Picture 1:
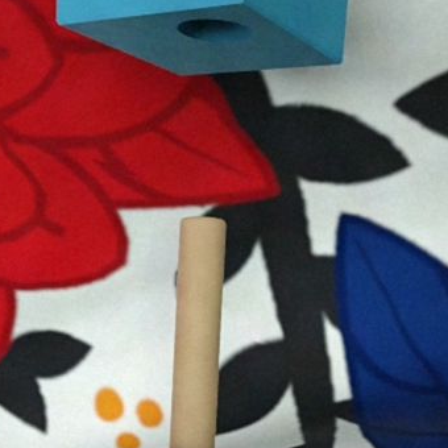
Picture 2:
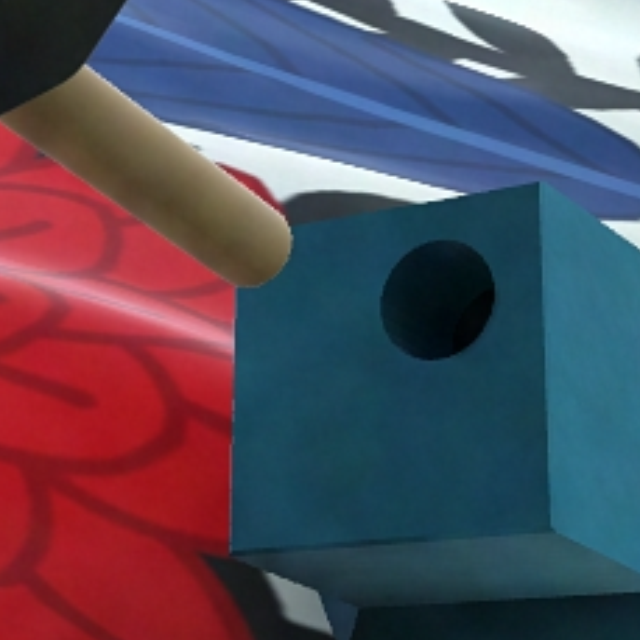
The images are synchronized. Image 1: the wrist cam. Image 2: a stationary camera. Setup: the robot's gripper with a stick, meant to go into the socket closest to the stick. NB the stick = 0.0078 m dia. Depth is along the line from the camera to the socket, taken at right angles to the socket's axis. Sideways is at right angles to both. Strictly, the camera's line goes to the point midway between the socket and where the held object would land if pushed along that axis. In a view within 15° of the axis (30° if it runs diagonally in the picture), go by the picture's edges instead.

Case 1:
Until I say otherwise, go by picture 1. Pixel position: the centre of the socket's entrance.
[216, 31]
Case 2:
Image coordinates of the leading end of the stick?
[203, 219]
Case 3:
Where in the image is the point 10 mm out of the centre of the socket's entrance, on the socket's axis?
[211, 97]
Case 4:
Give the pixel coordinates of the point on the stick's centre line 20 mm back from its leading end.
[197, 338]
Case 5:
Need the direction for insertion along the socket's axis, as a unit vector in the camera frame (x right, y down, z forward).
[0.07, -0.99, -0.15]
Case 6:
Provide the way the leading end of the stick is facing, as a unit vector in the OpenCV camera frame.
[0.05, -1.00, -0.08]
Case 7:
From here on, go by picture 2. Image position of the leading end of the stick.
[256, 249]
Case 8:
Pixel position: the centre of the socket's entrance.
[436, 299]
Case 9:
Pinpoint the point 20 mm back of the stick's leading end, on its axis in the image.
[140, 164]
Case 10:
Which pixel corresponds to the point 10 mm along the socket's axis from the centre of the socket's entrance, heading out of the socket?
[385, 269]
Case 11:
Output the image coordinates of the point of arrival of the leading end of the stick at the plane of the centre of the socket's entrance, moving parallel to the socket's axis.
[413, 337]
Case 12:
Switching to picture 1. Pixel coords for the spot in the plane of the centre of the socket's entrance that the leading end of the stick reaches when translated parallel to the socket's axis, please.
[214, 39]
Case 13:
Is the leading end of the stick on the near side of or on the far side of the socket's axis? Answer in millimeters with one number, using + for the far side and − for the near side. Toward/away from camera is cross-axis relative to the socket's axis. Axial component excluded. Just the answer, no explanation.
4.4
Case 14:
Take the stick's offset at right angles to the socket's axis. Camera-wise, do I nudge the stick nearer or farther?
nearer
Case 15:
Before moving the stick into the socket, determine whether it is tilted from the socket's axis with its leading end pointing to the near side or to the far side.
Far side
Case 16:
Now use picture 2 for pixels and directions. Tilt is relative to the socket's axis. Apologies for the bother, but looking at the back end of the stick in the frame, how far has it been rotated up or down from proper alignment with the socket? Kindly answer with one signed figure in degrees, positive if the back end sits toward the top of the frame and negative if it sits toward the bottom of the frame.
+4.2°
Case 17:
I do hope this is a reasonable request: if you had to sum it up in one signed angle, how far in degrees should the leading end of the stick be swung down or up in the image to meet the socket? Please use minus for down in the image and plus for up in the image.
+4.2°
